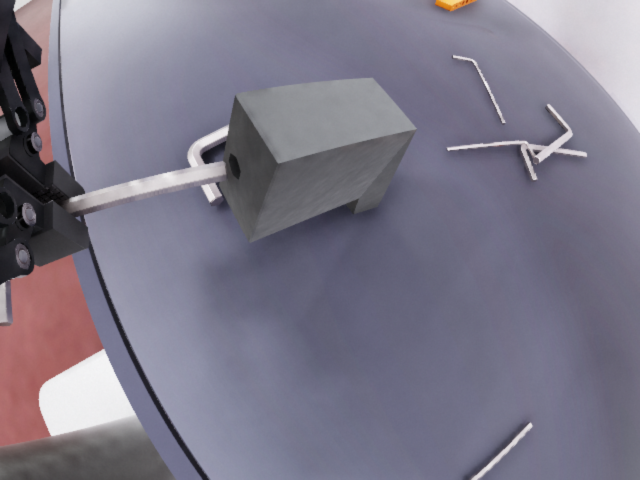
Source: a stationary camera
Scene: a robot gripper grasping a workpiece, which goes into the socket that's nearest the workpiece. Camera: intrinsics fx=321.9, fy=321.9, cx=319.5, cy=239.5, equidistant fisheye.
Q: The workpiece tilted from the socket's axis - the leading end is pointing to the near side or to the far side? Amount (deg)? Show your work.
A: If it were straight, the workpiece would be seen about 71° from end-on
It's seen about 83° from end-on
Its tail end leans 83 - 71 = 12° to the far side, so its leading end points to the near side
Final answer: near side, 12 degrees
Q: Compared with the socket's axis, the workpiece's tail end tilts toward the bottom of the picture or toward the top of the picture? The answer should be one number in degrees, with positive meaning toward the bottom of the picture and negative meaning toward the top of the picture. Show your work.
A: Leading end at (226, 170)
30 mm back along its center line: (119, 194)
If it were straight, that would be at (119, 207)
The difference has a component of 12.4 px toward the top of the picture
At about 3.89 px/mm, that's 12.4 / 3.89 = 3.2 mm
Its tail end leans asin(3.2 / 30) = 6° that way, so its leading end points toward the bottom of the picture
Final answer: -6
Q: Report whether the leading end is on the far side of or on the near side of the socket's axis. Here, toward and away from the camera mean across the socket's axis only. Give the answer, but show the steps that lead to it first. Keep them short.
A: Leading end at (226, 170), socket at (234, 166)
Gap along the axis ≈ 0.8 mm
Pushed straight in, it lands at (228, 169)
Its miss has a component of 6.5 px to the far side
Scale that way ≈ 1.27 px/mm
Offset = 6.5 / 1.27 = 5.1 mm
Final answer: far side
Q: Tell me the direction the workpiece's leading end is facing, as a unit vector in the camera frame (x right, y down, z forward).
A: [0.90, -0.23, 0.36]
